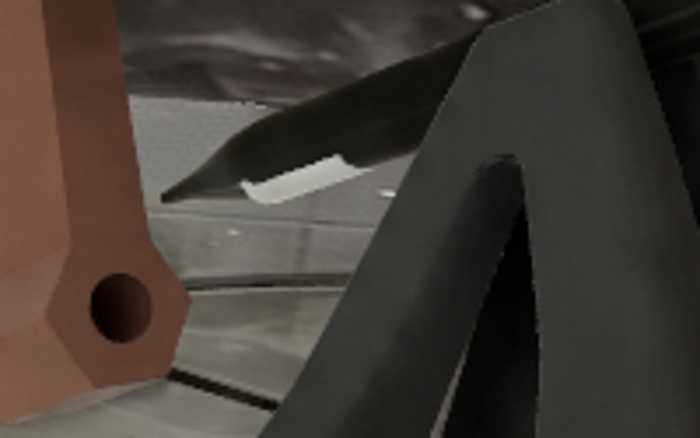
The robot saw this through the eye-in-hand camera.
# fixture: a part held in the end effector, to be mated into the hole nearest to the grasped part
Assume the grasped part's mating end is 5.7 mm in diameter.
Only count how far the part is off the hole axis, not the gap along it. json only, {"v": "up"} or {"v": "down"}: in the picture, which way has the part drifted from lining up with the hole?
{"v": "up"}
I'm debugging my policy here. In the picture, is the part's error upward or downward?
Upward
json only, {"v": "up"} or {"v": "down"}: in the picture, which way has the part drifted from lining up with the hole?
{"v": "up"}
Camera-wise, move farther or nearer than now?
Nearer
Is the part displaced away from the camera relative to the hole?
Yes
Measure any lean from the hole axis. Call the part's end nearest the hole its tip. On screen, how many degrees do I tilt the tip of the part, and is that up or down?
4°, down
